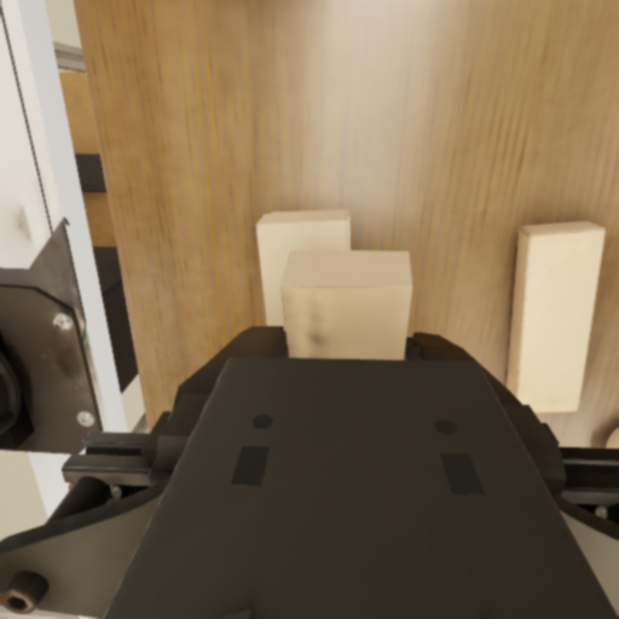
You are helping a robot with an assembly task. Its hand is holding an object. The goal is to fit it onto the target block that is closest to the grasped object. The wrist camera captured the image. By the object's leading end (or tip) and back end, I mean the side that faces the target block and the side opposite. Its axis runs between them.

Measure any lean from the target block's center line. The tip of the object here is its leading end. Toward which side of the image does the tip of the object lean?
Left

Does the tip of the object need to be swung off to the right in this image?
Yes.

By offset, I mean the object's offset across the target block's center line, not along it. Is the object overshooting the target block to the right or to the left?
right

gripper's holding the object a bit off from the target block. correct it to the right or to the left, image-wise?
to the left

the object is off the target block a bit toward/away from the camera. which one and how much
toward, 4.9 mm

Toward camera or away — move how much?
4.9 mm away from the camera.

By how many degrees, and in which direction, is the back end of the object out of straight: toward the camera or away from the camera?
15.4°, away from the camera

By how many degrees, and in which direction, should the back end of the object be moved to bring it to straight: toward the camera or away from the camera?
15.4°, toward the camera

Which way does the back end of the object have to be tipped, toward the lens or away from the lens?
Toward the lens

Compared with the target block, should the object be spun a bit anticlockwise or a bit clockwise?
anticlockwise
